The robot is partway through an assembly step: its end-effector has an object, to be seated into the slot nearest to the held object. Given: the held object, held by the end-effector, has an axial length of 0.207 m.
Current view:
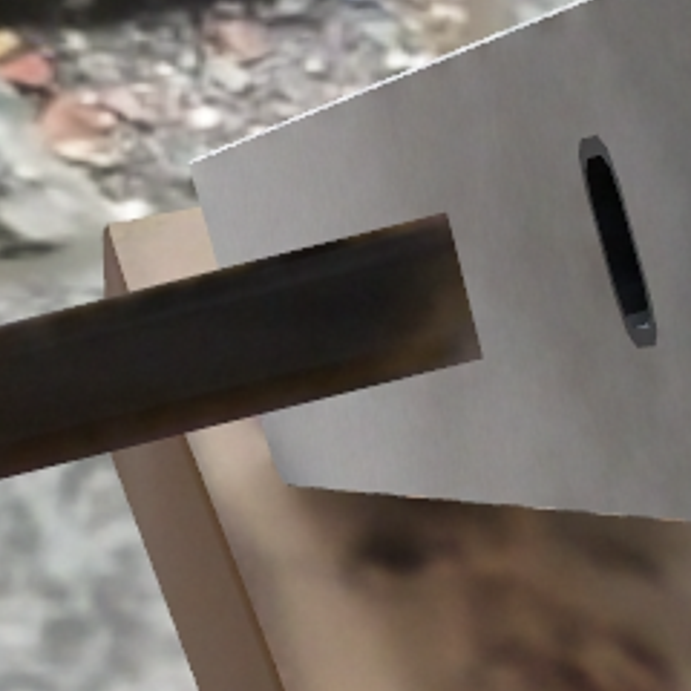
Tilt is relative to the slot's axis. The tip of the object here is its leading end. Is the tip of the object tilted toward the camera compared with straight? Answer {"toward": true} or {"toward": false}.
{"toward": true}
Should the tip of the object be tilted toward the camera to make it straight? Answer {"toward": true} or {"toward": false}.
{"toward": false}
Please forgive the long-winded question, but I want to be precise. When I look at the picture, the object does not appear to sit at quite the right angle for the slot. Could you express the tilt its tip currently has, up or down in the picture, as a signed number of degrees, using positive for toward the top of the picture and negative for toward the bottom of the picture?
-2°
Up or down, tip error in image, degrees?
Down 2°
